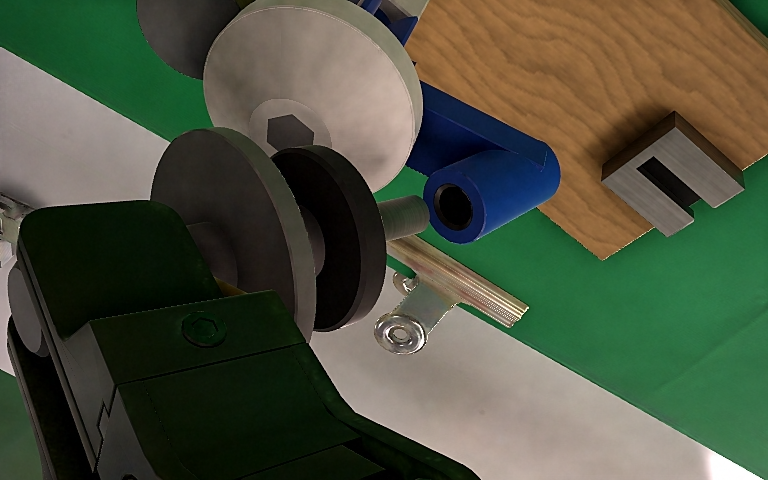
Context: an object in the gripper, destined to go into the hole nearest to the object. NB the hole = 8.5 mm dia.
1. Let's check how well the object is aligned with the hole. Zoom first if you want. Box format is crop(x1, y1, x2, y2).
crop(300, 120, 530, 350)
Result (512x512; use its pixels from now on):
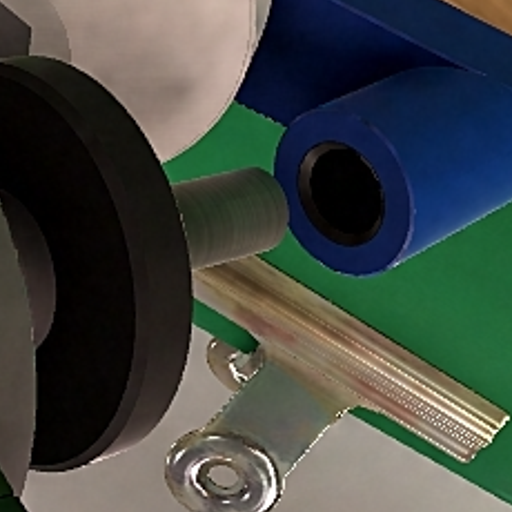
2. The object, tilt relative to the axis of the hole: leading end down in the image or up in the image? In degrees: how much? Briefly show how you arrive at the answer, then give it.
Leading end at (262, 207)
20 mm back along its center line: (102, 247)
If it were straight, that would be at (116, 283)
The difference has a component of 38.5 px up in the image
At about 11.69 px/mm, that's 38.5 / 11.69 = 3.3 mm
Its rear end leans asin(3.3 / 20) = 9° that way, so its leading end points down in the image
Answer: down, 9°
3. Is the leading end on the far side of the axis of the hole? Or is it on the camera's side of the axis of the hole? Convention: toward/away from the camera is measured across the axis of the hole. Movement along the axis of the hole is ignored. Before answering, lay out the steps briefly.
Leading end at (262, 207), hole at (340, 193)
Gap along the axis ≈ 7.6 mm
Pushed straight in, it lands at (312, 182)
Its miss has a component of 19.8 px away from the camera
Scale that way ≈ 7.71 px/mm
Offset = 19.8 / 7.71 = 2.6 mm
Answer: far side
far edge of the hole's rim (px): (310, 208)
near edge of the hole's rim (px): (371, 177)
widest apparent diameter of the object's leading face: 85 px
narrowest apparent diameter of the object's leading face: 60 px
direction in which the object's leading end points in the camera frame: [0.72, -0.19, 0.67]
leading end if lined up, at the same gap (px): (291, 219)
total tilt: 10°
